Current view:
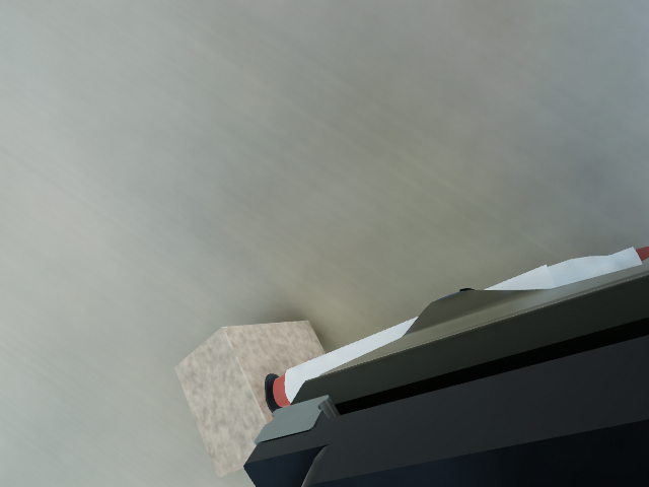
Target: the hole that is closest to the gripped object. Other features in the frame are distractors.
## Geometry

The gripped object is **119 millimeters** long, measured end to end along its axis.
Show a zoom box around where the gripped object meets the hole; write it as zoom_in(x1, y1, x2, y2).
zoom_in(210, 350, 320, 460)
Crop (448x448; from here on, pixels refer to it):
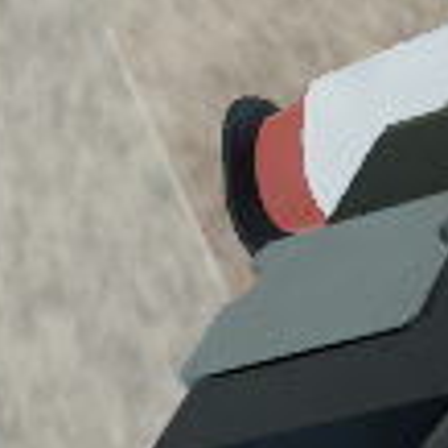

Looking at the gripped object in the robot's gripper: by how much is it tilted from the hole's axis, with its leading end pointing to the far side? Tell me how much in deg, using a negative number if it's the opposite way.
-3

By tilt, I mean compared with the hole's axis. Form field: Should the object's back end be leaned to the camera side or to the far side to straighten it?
The back end should be leaned 3° to the camera side.

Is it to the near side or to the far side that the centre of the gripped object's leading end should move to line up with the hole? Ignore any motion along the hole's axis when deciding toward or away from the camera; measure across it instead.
Far side

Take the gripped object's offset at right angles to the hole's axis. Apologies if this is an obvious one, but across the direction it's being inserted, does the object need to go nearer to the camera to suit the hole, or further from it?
further

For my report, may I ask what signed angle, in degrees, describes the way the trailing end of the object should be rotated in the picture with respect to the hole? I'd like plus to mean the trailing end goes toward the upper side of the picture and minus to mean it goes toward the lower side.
+12°

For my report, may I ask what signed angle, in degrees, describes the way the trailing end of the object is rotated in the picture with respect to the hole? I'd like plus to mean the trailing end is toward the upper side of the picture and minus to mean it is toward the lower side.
-12°
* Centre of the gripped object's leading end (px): [284, 179]
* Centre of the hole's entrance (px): [288, 191]
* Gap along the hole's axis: 5.1 mm
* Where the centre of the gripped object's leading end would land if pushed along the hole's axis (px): [244, 208]
